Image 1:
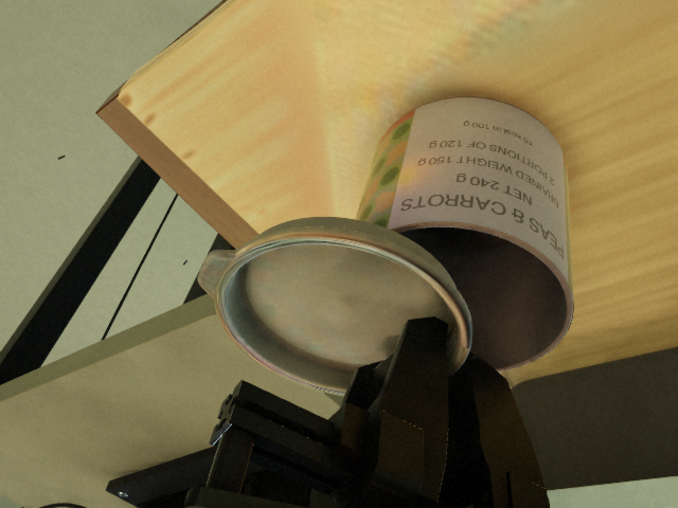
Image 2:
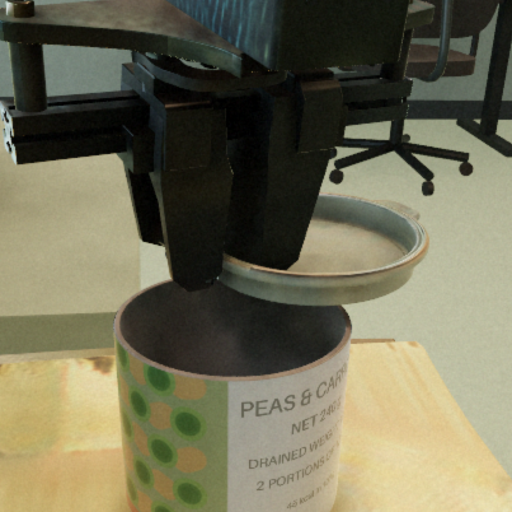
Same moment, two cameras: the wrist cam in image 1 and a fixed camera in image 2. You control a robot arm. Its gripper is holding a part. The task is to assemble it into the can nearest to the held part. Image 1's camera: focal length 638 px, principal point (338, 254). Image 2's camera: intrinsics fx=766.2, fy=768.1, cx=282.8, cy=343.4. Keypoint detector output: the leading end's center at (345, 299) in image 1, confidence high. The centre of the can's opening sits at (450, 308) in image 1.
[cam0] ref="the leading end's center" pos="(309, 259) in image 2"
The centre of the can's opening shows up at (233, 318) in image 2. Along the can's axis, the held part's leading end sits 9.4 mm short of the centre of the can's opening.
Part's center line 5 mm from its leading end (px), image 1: (342, 314)
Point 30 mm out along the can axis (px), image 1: (438, 404)
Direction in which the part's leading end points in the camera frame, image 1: [0.19, -0.71, 0.67]
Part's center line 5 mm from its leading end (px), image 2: (310, 243)
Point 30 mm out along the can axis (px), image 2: (234, 209)
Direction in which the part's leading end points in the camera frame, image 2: [-0.03, 0.87, 0.50]
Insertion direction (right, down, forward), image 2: [-0.04, 0.88, 0.48]
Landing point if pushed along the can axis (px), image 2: (307, 290)
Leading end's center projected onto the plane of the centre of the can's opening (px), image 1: (353, 272)
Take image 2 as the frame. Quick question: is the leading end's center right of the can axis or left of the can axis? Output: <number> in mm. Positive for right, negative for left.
+20.3
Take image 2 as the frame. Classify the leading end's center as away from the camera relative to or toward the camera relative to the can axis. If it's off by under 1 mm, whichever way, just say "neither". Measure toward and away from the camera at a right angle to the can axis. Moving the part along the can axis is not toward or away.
Away
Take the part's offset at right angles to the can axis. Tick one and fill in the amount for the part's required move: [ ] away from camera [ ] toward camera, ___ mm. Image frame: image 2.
Toward camera, 19.5 mm
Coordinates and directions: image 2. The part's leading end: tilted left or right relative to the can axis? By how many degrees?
Right, 1 deg
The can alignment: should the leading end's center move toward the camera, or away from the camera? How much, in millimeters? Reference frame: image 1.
Away, 6.5 mm
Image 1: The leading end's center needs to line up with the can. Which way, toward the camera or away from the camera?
Away
